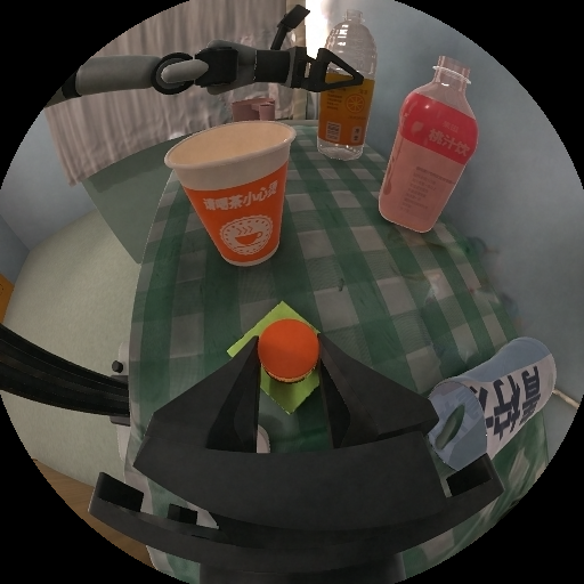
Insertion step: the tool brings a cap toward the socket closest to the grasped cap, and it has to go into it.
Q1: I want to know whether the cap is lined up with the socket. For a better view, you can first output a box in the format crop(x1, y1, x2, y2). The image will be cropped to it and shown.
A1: crop(220, 290, 340, 410)
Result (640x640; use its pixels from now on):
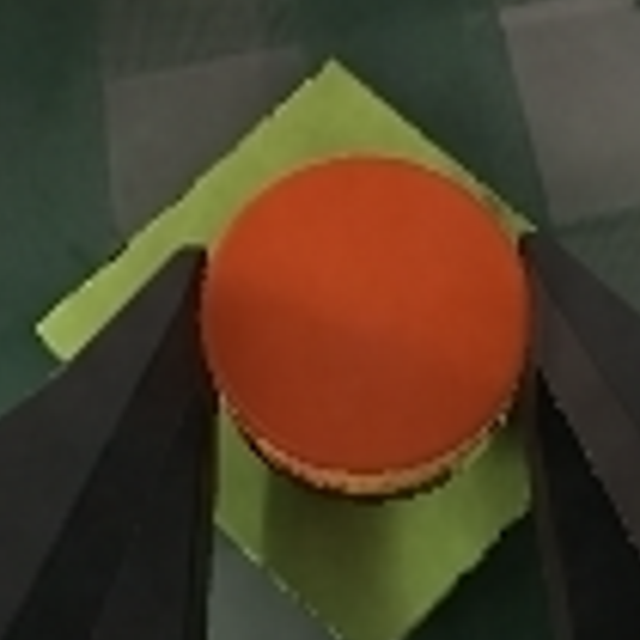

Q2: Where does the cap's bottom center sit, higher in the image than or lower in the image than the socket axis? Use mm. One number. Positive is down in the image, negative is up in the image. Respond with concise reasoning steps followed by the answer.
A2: Bottom at [366, 341], socket at [368, 355]
Gap along the axis ≈ 8.1 mm
Pushed straight in, it lands at [366, 358]
Its miss has a component of 3.7 px down in the image
Scale that way ≈ 8.34 px/mm
Offset = 3.7 / 8.34 = 0.4 mm
=> 0.4

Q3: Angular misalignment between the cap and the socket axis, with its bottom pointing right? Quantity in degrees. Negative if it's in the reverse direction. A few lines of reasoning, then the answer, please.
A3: Bottom at [366, 341]
10 mm back along its center line: [365, 322]
If it were straight, that would be at [365, 317]
The difference has a component of 0.0 px right
At about 10.02 px/mm, that's 0.0 / 10.02 = 0.0 mm
Its upper end leans asin(0.0 / 10) = 0° that way
=> 0
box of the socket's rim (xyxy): [218, 215, 518, 503]
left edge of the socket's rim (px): [218, 352]
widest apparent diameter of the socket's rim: 300 px
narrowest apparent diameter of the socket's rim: 286 px
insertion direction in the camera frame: [-0.01, 0.51, 0.86]
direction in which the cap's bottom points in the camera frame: [-0.01, 0.47, 0.88]
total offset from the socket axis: 0.5 mm
